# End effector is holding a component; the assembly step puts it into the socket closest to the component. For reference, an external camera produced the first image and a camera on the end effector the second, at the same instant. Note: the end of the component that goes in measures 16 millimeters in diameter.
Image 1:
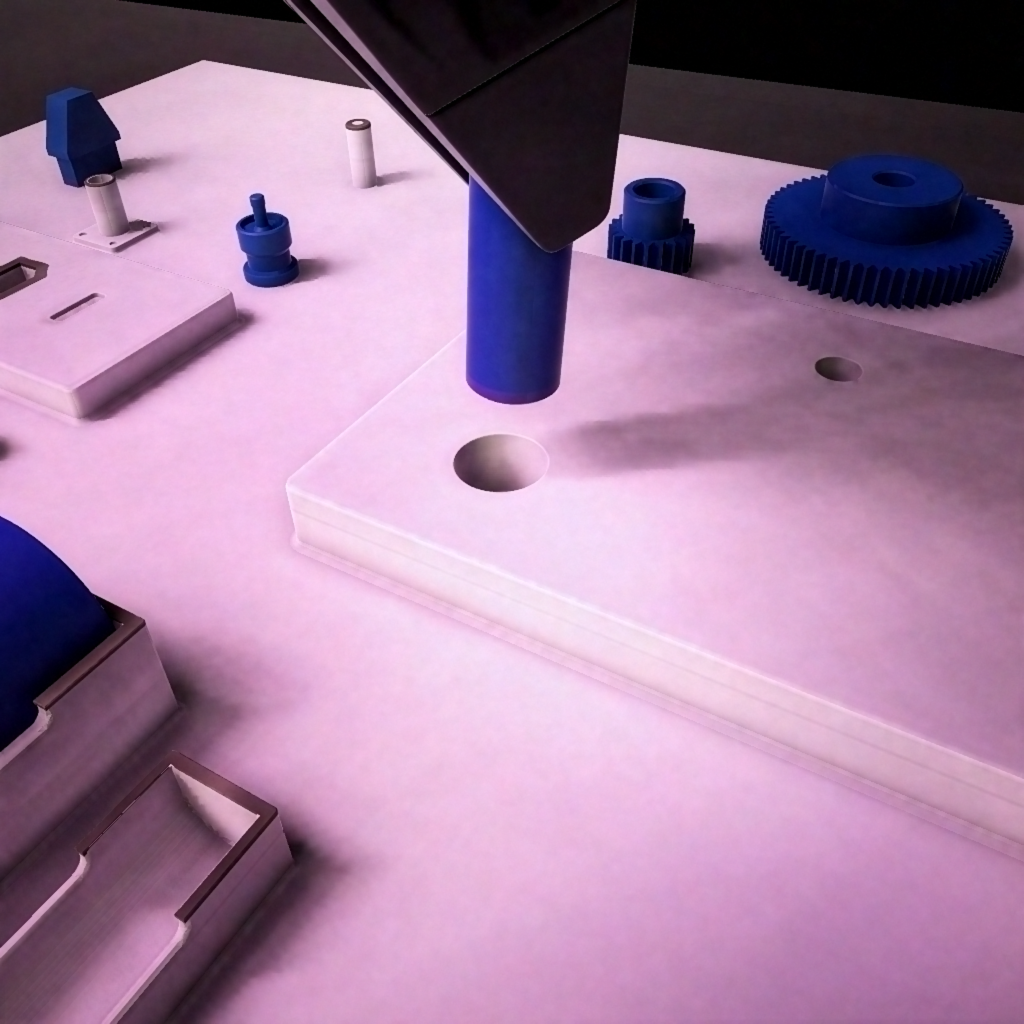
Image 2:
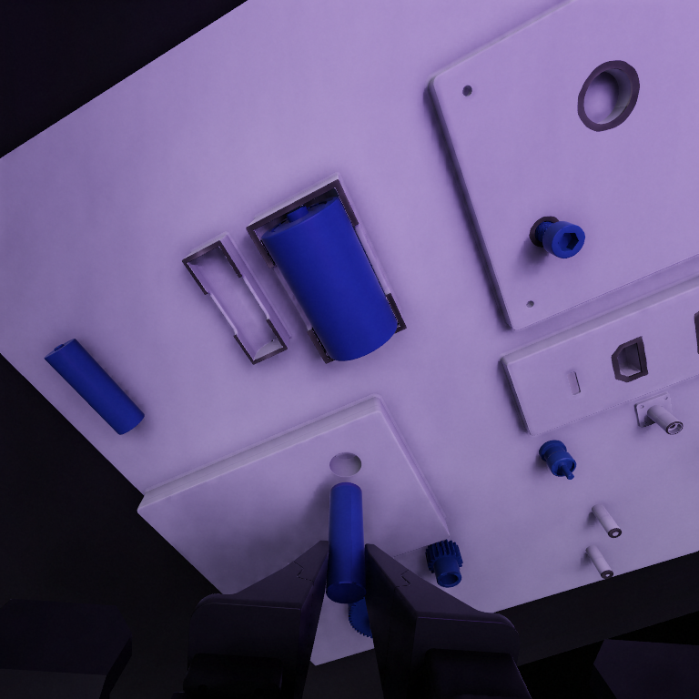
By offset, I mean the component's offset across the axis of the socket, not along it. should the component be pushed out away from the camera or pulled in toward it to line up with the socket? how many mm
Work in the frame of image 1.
pulled in toward the camera, 1.4 mm

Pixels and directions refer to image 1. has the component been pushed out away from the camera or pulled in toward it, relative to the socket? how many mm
pushed out away from the camera, 1.4 mm

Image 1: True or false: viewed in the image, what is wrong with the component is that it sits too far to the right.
True

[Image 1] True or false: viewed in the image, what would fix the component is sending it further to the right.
False

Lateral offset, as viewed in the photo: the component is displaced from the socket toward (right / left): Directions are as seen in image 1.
Right

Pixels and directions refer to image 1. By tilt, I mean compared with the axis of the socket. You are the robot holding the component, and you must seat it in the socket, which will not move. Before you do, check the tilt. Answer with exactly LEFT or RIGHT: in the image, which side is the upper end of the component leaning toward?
RIGHT

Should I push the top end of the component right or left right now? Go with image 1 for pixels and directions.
Left

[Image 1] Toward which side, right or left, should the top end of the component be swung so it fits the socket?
left
